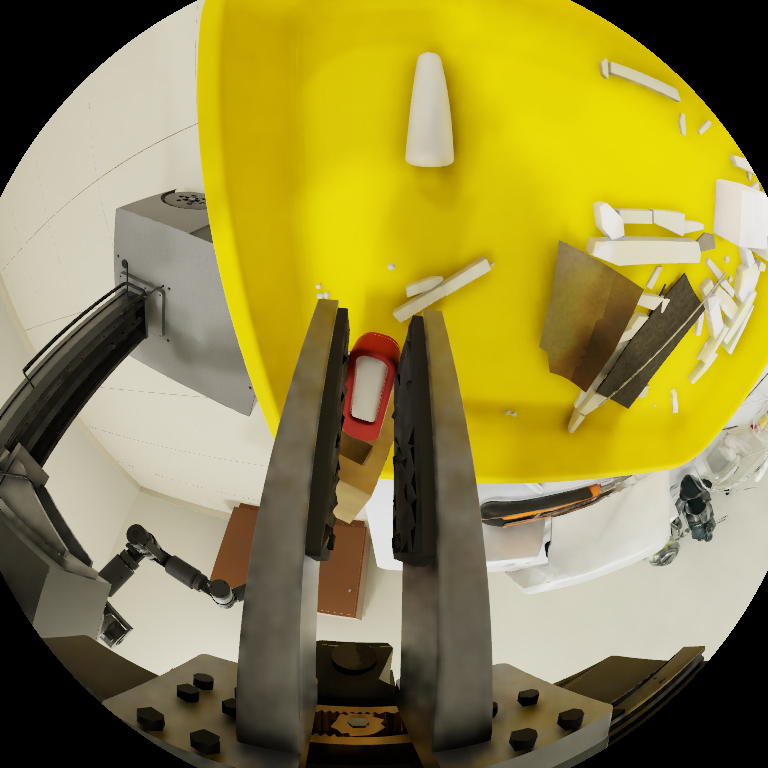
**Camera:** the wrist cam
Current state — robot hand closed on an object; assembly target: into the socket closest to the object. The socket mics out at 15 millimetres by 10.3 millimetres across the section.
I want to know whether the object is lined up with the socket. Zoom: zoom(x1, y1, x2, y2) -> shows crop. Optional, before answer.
zoom(260, 290, 490, 520)
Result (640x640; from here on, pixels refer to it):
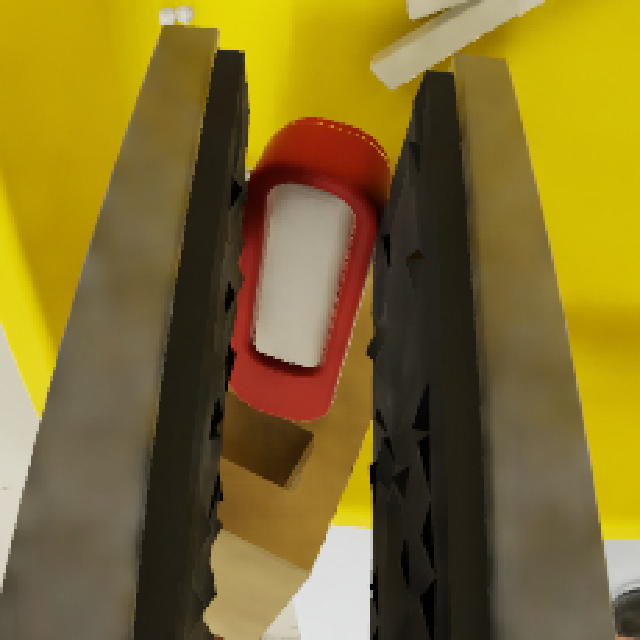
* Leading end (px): (282, 392)
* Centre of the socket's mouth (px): (255, 438)
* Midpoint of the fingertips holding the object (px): (319, 161)
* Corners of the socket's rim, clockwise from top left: (220, 386), (318, 436), (293, 493), (188, 440)
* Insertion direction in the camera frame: [-0.34, 0.68, 0.65]
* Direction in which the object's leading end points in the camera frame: [-0.16, 0.65, 0.74]
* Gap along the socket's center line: 13.6 mm
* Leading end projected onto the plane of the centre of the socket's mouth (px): (253, 450)
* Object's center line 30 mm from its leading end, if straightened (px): (374, 206)
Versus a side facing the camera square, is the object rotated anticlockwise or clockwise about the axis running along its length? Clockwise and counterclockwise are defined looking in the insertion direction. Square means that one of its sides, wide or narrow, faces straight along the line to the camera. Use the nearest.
Clockwise
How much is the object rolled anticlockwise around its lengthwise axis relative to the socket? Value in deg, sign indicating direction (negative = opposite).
+6
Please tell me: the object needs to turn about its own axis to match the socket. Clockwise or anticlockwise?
Clockwise
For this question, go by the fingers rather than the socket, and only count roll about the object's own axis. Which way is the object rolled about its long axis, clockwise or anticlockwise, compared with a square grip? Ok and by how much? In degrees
Clockwise, 14°
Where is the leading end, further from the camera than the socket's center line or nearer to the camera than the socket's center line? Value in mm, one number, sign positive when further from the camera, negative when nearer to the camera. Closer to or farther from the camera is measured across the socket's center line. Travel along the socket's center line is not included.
-1.9
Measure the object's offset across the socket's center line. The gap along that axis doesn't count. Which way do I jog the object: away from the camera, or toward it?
away
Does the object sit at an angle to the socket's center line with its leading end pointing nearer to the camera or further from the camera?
Further
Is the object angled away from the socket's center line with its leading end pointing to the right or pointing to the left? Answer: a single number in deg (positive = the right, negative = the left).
+9
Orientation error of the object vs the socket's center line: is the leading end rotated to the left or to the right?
Right
